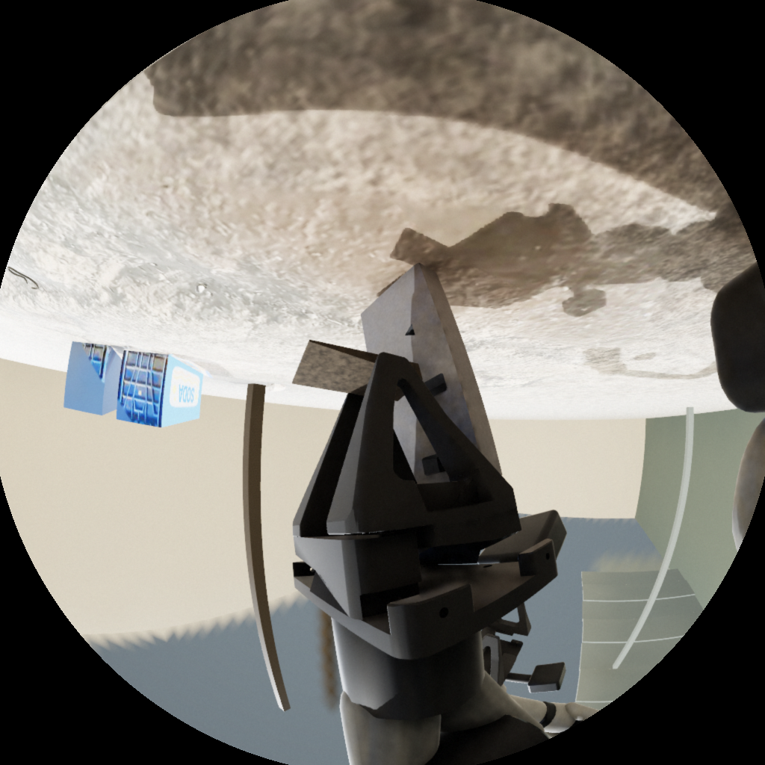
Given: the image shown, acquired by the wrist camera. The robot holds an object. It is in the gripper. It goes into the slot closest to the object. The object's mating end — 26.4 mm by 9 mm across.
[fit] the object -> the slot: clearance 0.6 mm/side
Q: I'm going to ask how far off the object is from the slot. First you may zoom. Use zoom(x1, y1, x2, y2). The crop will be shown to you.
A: zoom(250, 270, 500, 520)
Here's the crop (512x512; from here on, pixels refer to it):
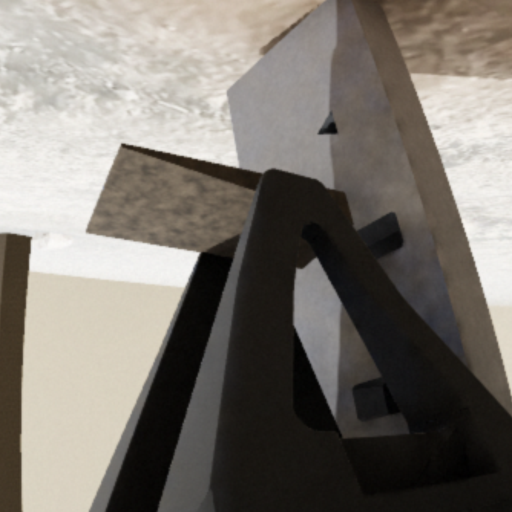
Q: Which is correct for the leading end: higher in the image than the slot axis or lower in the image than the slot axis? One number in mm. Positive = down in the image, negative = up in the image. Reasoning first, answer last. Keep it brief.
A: Leading end at (324, 232), slot at (360, 248)
Gap along the axis ≈ 14.5 mm
Pushed straight in, it lands at (360, 239)
Its miss has a component of 8.4 px up in the image
Scale that way ≈ 3.68 px/mm
Offset = 8.4 / 3.68 = 2.3 mm
=> -2.3
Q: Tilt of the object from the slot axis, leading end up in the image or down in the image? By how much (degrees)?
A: 0°
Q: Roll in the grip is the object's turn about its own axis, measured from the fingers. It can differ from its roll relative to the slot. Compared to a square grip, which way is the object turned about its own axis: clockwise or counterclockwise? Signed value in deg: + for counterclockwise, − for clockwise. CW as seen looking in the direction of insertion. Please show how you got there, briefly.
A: Across its leading end, its midline runs from (321, 217) to (326, 248)
Square in the fingers, that would run from (321, 217) to (326, 248)
So it's rolled about 0°
=> 0
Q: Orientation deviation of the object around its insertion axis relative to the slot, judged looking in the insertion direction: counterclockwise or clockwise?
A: counterclockwise
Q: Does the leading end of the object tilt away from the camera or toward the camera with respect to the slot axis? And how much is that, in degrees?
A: Toward, 13°
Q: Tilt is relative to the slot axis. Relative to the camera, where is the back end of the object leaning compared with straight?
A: Away from the camera
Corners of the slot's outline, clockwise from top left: (321, 250), (394, 209), (404, 245), (329, 283)
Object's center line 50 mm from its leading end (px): (130, 197)
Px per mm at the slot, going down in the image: 3.7
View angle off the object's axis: 58°
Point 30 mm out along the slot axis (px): (278, 234)
